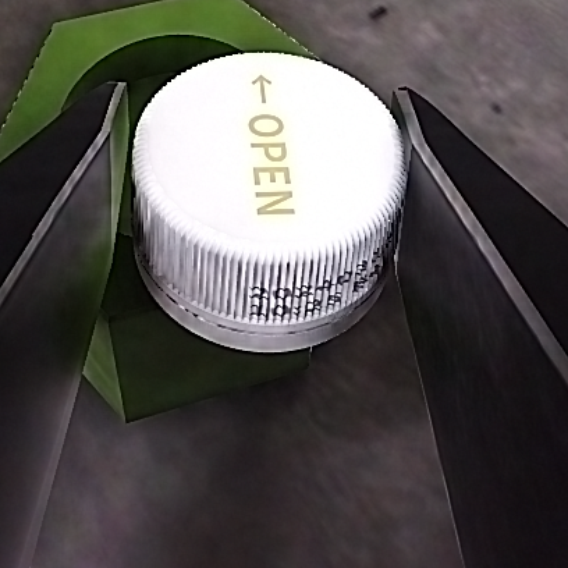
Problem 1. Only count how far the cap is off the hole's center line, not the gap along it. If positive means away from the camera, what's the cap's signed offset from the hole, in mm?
-18 mm
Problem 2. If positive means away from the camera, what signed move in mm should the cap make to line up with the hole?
+18 mm
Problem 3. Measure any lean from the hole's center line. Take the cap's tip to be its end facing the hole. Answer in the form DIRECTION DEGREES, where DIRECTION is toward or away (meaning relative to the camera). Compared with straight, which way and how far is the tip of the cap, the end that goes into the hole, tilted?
toward 11
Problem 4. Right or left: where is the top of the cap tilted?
right
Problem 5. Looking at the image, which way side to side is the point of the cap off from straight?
Left
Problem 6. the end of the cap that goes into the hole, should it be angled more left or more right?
right
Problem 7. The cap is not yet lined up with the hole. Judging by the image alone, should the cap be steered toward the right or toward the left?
Toward the left
